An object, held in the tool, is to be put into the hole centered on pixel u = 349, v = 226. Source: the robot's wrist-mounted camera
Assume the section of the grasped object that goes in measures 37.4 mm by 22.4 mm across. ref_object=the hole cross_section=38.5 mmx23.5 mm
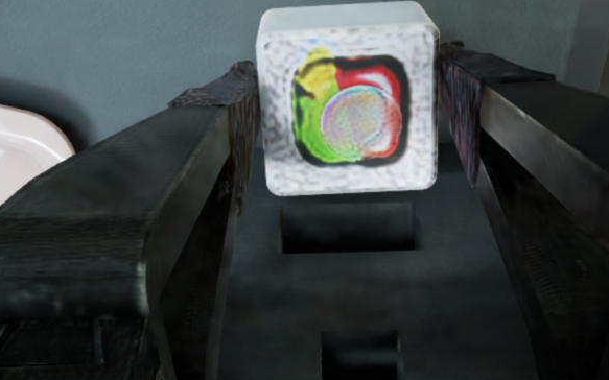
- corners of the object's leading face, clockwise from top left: (273, 158), (419, 151), (435, 192), (269, 199)
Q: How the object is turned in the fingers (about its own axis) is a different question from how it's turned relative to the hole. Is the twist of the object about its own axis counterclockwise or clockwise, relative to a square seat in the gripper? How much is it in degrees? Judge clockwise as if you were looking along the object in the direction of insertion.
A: counterclockwise, 0.8 degrees
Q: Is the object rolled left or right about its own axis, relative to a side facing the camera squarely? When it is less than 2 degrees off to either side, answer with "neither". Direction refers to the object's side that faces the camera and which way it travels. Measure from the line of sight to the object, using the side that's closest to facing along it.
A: right
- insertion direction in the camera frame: [0.03, 0.93, 0.36]
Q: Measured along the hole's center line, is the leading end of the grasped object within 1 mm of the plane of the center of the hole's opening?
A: no
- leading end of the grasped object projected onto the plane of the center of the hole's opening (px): (350, 268)
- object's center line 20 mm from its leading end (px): (347, 93)
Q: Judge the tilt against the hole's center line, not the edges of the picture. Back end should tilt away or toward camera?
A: toward
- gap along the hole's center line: 26 mm
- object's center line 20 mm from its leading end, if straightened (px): (348, 94)
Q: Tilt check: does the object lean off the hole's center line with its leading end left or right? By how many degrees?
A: right, 0.8 degrees
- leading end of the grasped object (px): (349, 174)
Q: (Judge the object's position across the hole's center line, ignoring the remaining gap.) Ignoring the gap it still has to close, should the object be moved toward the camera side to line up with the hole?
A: No
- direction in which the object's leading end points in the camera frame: [0.04, 0.95, 0.31]
